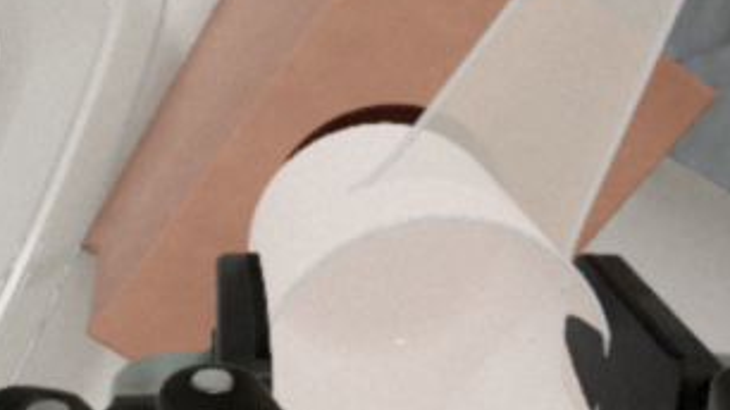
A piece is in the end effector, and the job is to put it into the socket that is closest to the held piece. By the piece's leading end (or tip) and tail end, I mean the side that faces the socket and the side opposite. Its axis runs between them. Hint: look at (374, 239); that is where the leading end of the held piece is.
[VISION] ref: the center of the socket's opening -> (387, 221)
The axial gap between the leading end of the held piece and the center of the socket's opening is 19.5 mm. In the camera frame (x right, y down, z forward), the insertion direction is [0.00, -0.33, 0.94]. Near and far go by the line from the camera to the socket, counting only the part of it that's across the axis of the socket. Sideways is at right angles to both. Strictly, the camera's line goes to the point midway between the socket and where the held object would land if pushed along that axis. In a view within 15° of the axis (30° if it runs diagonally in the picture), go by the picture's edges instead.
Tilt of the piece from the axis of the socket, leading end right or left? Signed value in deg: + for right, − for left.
0

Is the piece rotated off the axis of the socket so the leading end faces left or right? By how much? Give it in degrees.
0°

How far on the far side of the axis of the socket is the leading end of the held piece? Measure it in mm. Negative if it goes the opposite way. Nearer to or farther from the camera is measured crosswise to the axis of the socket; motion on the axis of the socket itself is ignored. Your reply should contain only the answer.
-7

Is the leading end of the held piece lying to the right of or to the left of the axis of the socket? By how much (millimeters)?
left, 3 mm

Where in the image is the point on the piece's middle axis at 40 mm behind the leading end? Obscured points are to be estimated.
(420, 351)

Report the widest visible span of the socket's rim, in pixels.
247 px

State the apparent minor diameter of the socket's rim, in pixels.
222 px

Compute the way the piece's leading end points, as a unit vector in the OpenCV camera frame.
[0.00, -0.34, 0.94]

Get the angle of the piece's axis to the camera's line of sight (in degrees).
25°

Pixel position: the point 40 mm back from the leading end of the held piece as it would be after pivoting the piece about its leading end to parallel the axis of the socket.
(421, 350)

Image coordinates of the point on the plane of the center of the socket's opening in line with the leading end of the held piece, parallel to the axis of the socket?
(357, 199)
